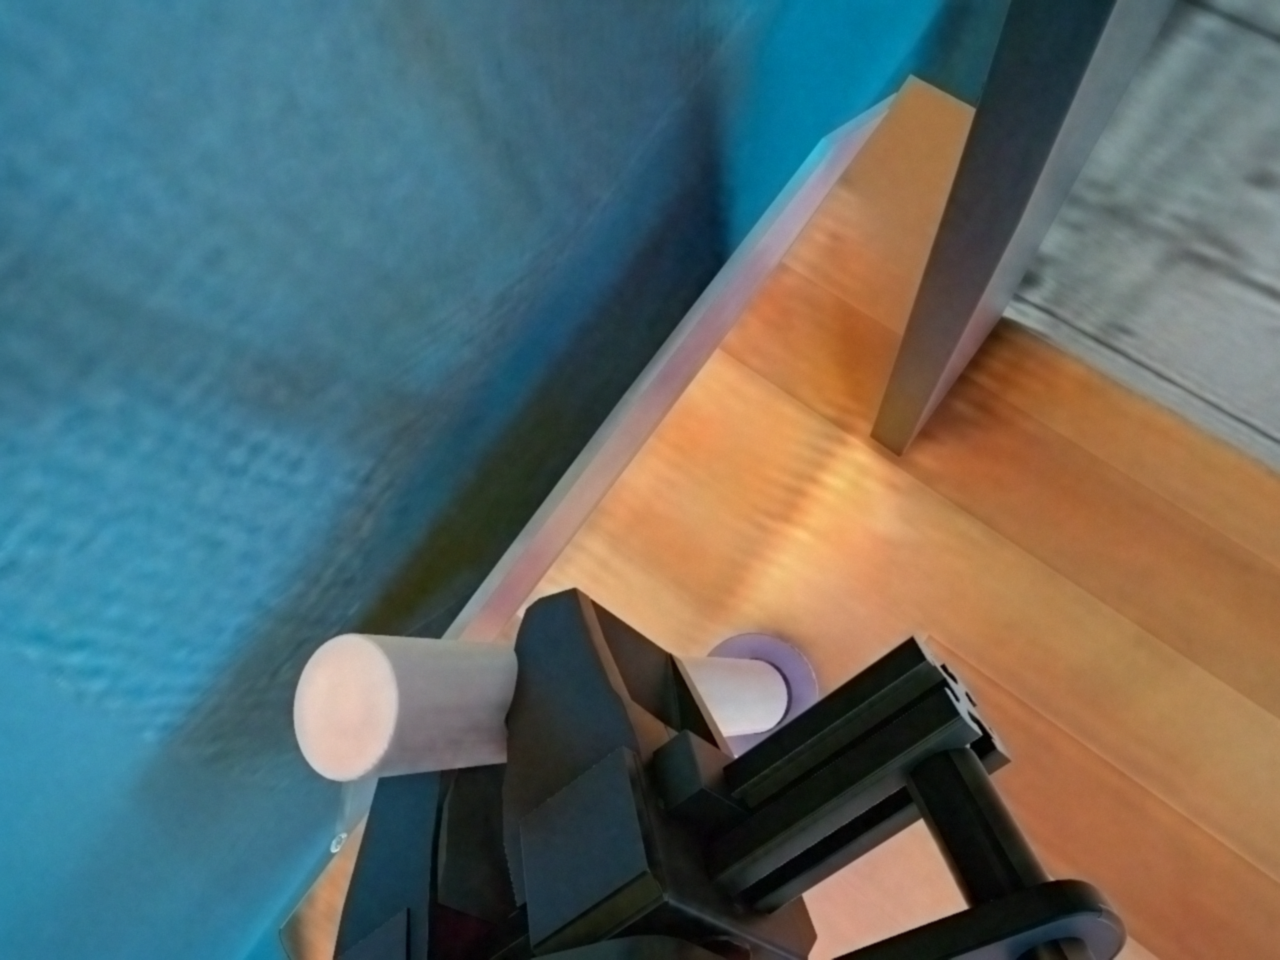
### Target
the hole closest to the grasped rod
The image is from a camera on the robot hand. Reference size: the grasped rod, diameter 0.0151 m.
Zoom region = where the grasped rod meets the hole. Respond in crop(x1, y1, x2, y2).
crop(670, 610, 820, 760)
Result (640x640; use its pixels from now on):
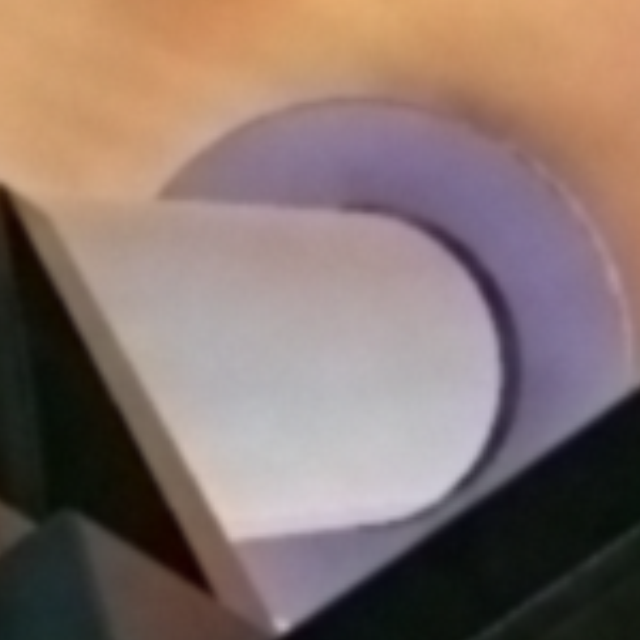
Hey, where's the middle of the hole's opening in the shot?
(360, 364)
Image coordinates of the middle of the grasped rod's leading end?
(359, 366)
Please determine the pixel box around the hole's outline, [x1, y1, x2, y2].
[202, 203, 520, 528]
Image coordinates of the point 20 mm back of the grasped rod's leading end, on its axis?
(196, 370)
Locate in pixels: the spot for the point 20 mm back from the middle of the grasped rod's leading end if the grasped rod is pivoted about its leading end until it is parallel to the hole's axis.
(328, 383)
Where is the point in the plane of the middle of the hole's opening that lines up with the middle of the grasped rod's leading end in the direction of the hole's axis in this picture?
(366, 362)
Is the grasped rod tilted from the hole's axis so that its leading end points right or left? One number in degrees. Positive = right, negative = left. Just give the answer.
18
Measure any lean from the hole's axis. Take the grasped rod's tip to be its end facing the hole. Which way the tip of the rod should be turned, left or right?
It should be turned to the left.
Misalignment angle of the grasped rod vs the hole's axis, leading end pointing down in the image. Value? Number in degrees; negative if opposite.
1
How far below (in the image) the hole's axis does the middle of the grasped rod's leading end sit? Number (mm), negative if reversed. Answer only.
-0.1
